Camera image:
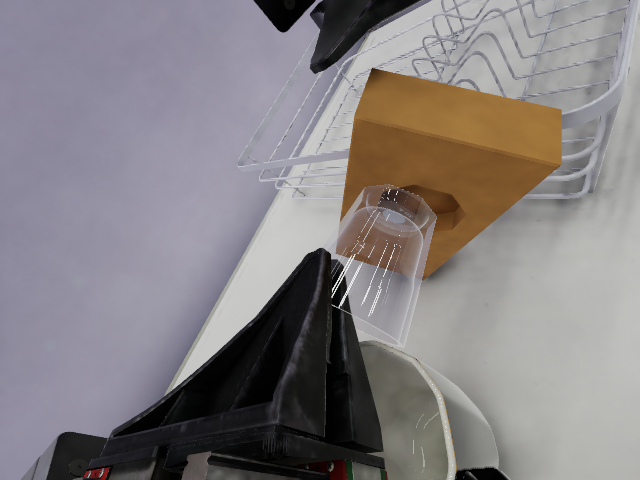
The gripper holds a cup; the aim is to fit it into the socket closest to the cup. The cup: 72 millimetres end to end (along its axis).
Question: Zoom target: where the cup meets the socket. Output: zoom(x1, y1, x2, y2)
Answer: zoom(220, 120, 500, 400)
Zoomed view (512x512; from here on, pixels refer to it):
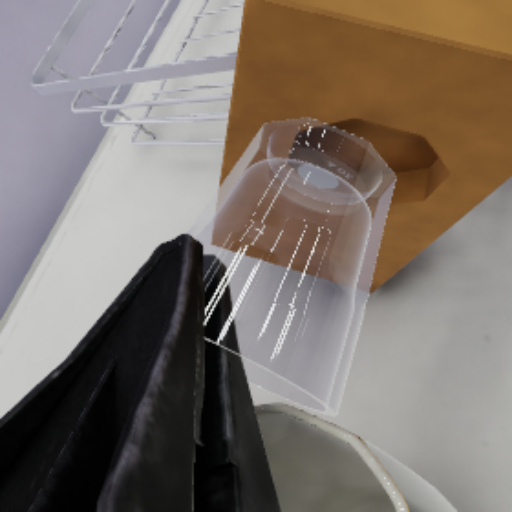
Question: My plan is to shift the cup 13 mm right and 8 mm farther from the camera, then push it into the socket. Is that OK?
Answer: No. Tilt the cup's back end 9 degrees right and 3 degrees closer to the camera, pivoting on its leading end. Then make that move, and guide it straight in.
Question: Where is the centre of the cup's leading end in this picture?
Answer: (323, 161)
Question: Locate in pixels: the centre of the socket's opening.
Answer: (363, 167)
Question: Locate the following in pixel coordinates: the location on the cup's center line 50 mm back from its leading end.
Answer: (261, 296)
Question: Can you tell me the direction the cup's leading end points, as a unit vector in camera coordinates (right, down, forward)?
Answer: [0.45, -0.85, 0.28]
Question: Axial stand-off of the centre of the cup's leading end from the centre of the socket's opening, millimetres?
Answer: 6 mm
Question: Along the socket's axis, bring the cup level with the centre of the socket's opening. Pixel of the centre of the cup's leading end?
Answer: (326, 147)
